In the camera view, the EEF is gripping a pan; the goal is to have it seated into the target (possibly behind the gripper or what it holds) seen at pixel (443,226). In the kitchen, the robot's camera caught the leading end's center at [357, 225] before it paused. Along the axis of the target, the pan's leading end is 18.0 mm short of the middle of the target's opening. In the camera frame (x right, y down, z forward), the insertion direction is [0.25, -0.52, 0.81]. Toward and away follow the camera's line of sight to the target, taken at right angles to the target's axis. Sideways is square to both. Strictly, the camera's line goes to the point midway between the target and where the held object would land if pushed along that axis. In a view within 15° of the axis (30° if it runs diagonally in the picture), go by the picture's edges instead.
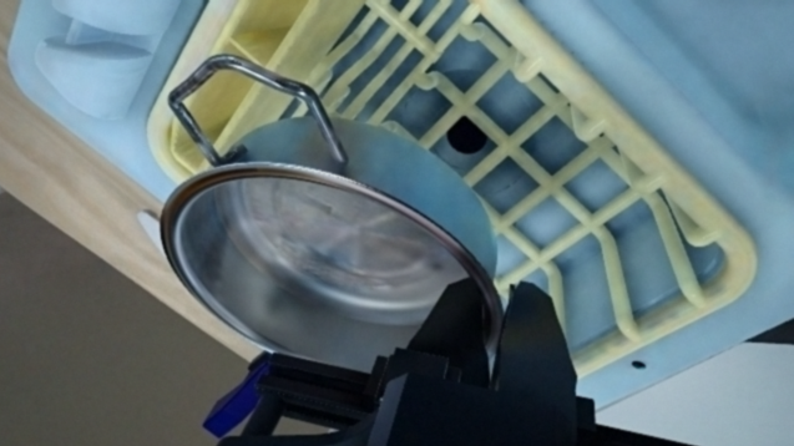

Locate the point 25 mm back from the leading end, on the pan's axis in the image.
[331, 286]
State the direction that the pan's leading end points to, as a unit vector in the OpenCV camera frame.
[0.26, -0.72, 0.65]
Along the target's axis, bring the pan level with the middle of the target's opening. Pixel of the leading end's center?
[373, 198]
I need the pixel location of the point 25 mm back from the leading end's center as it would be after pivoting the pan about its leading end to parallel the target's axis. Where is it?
[330, 271]
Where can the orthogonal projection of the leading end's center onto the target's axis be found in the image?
[433, 256]
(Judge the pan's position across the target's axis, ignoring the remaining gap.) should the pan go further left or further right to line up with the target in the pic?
further right
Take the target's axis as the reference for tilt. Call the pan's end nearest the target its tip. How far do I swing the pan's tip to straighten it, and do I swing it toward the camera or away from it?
14°, away from the camera
